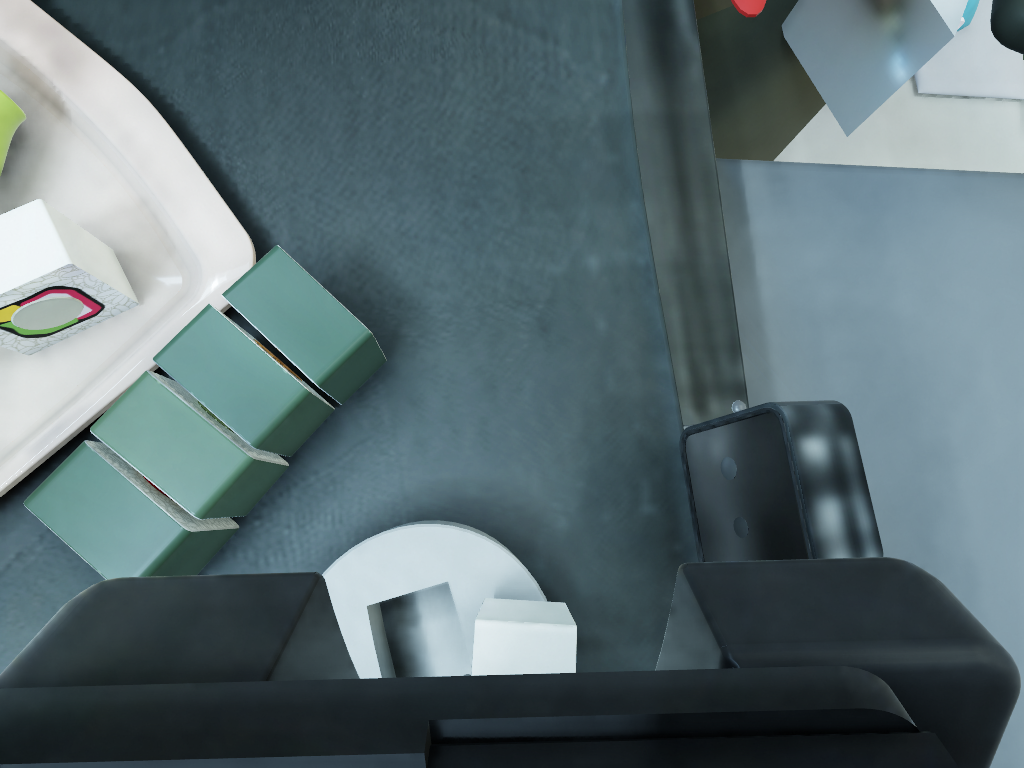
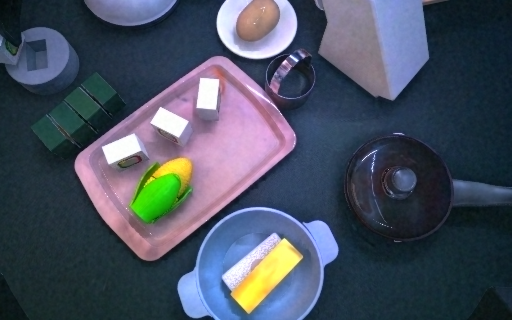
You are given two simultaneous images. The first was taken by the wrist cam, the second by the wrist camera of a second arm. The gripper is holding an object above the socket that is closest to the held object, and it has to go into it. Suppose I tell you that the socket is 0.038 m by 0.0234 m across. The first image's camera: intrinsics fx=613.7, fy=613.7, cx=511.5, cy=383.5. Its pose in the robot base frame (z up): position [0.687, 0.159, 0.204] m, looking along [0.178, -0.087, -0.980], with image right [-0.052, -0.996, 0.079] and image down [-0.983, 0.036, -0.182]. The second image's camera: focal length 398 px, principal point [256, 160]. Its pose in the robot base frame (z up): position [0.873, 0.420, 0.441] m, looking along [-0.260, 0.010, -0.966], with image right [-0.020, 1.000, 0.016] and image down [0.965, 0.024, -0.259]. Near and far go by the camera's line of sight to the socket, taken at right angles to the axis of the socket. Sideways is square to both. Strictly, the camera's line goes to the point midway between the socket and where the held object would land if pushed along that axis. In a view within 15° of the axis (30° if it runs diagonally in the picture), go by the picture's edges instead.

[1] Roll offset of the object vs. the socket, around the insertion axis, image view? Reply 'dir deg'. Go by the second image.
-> cw 19
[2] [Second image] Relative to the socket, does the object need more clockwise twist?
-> No.
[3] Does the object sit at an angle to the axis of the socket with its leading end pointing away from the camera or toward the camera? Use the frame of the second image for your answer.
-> away
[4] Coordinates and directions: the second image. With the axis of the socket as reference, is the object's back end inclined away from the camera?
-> no
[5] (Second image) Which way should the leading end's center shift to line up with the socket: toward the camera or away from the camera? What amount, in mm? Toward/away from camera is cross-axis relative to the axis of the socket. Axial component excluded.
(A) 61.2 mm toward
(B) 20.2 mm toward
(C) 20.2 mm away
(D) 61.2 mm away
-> B
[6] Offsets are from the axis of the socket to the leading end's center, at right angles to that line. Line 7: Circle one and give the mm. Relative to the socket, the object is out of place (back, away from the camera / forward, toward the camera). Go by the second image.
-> Back, away from the camera, 20.2 mm
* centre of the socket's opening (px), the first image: [425, 664]
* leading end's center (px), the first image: [521, 673]
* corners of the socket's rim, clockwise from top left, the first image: [365, 606], [449, 580], [486, 724], [399, 753]
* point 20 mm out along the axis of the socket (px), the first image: [419, 687]
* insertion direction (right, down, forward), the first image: [-0.08, 0.18, 0.98]
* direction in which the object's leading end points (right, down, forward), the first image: [0.01, 0.21, 0.98]
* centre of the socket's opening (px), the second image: [36, 55]
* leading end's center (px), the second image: [11, 49]
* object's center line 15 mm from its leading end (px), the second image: [4, 42]
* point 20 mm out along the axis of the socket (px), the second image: [27, 45]
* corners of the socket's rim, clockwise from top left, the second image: [25, 42], [45, 38], [48, 67], [27, 71]
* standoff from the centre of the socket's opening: 7.3 mm
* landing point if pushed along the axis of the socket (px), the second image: [15, 52]
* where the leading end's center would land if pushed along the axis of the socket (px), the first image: [518, 666]
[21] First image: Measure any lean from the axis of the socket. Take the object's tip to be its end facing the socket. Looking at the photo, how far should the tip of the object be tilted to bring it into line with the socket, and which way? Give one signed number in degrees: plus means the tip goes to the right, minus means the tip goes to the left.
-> -5°
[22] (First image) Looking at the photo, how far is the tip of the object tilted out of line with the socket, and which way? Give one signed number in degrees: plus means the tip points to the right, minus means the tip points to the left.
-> 5°
